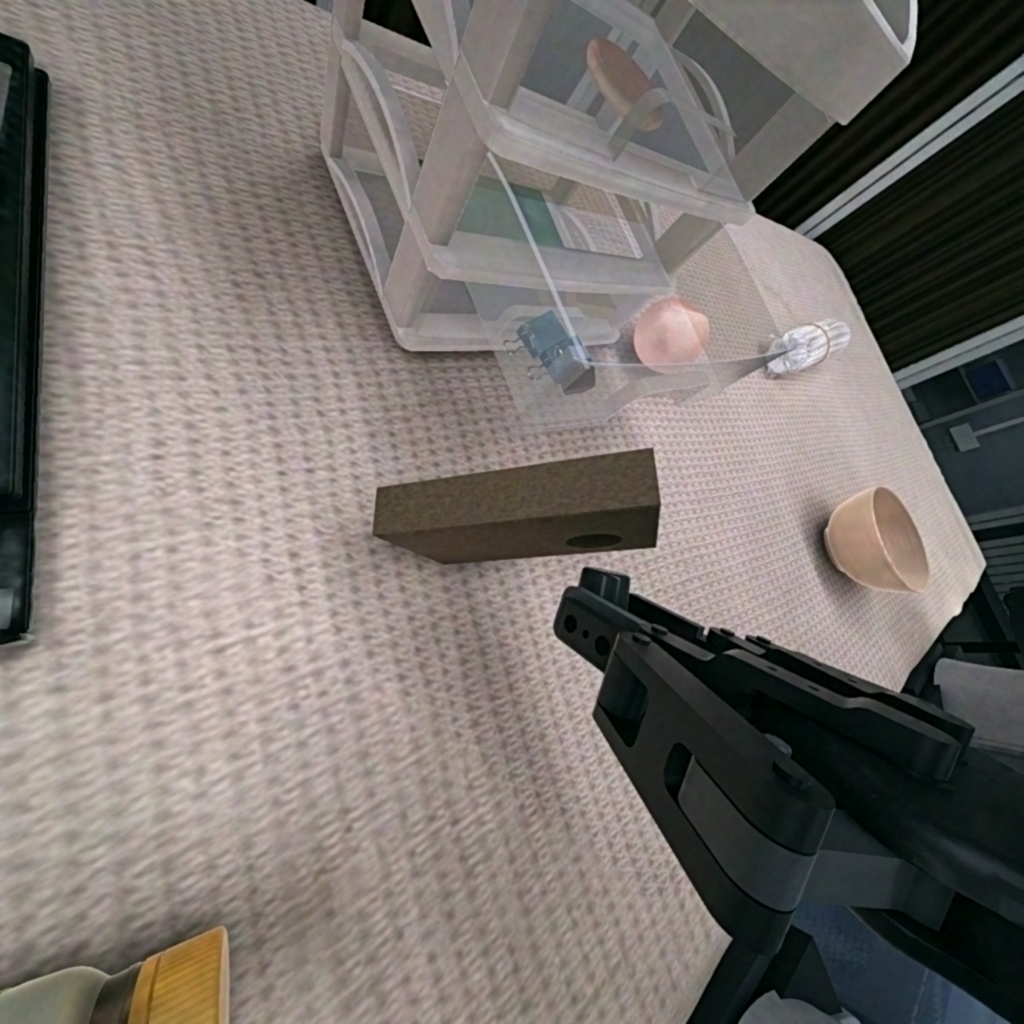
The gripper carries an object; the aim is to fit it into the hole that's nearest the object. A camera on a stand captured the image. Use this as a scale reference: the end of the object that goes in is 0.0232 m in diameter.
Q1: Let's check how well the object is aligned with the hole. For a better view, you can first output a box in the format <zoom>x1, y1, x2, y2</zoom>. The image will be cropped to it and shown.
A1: <zoom>520, 490, 670, 640</zoom>
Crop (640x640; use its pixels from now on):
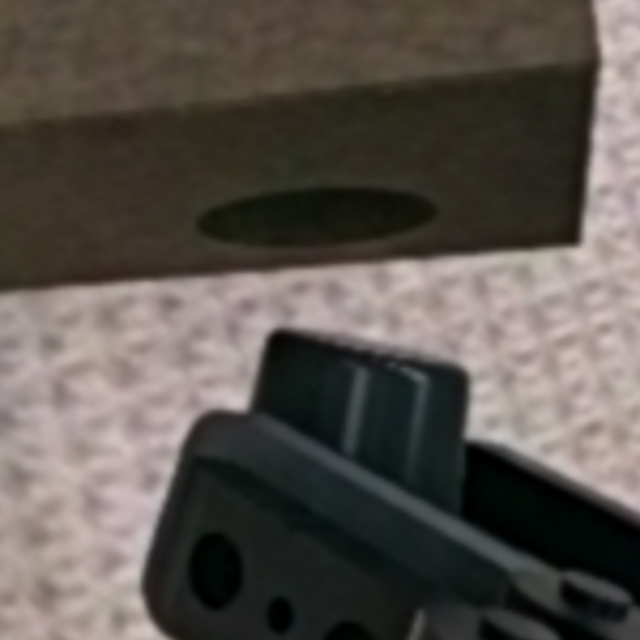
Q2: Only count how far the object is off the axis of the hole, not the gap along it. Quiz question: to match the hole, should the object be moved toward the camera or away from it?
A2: Away from it
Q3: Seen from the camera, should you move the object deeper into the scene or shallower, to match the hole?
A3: Deeper
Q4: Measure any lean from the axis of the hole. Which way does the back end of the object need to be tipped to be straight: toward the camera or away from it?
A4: The back end needs to be tipped toward the camera.
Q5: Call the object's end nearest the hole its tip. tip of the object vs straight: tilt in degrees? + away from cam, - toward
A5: -14°
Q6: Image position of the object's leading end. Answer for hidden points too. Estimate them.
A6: [369, 344]
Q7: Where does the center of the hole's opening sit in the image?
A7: [315, 219]
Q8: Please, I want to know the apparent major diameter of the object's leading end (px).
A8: 210
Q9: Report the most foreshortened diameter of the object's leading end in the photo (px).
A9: 14
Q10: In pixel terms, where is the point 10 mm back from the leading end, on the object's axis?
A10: [351, 443]
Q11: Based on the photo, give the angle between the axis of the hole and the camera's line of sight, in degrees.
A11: 76
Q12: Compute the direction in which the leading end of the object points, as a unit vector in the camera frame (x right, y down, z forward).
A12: [0.19, -0.98, 0.03]
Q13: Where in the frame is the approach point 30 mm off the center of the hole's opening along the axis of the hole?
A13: [338, 511]
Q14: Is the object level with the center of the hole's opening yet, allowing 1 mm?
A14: no
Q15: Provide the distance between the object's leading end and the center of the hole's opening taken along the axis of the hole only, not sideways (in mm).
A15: 14.2
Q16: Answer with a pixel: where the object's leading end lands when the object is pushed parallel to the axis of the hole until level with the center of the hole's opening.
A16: [357, 207]
